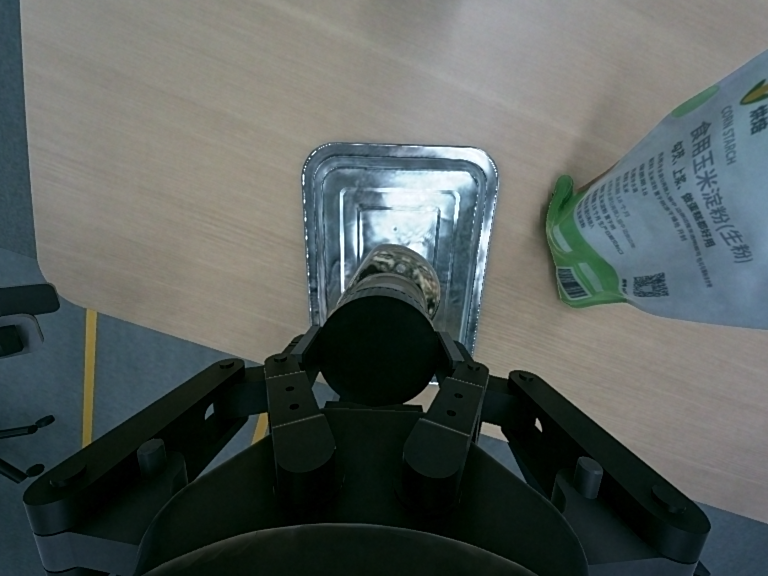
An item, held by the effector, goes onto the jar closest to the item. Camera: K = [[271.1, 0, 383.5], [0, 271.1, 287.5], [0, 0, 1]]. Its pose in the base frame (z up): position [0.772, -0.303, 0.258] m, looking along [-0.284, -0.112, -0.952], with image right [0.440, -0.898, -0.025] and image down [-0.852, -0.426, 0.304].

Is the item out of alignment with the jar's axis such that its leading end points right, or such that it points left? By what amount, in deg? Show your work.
Leading end at (379, 339)
10 mm back along its center line: (378, 347)
If it were straight, that would be at (378, 348)
The difference has a component of 0.2 px right
At about 1.84 px/mm, that's 0.2 / 1.84 = 0.1 mm
Its rear end leans asin(0.1 / 10) = 1° that way, so its leading end points left
Final answer: left, 1°

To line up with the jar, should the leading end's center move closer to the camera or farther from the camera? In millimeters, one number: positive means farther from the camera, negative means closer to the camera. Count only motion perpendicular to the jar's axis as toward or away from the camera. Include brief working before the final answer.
Leading end at (379, 339), jar at (385, 320)
Gap along the axis ≈ 33.6 mm
Pushed straight on, it lands at (381, 316)
Its miss has a component of 4.4 px closer to the camera
Scale that way ≈ 1.31 px/mm
Offset = 4.4 / 1.31 = 3.4 mm
Final answer: 3.4

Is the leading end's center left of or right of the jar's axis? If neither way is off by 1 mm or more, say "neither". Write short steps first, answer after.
Leading end at (379, 339), jar at (385, 320)
Gap along the axis ≈ 33.6 mm
Pushed straight on, it lands at (381, 316)
Its miss has a component of 4.7 px left
Scale that way ≈ 1.43 px/mm
Offset = 4.7 / 1.43 = 3.3 mm
Final answer: left

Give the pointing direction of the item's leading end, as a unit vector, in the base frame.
[-0.08, -0.02, -1.00]

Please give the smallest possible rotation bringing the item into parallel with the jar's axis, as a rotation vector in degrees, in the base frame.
[1, -5, 0]

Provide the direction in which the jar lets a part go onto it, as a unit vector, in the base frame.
[0.00, 0.00, -1.00]

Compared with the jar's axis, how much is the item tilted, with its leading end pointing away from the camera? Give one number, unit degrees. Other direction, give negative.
5

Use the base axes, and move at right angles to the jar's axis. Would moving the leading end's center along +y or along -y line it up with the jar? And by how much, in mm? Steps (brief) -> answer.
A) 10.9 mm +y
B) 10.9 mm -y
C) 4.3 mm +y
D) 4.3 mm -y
Move right ≈ 3.3 mm, along [0.38, -0.92, 0.00]
Move farther from the camera ≈ 3.3 mm, along [-0.92, -0.38, 0.00]
y: 3.3 × -0.92 + 3.3 × -0.38 = -4.3 mm
Final answer: D
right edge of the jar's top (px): (425, 323)
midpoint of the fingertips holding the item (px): (379, 345)
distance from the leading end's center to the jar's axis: 4.7 mm
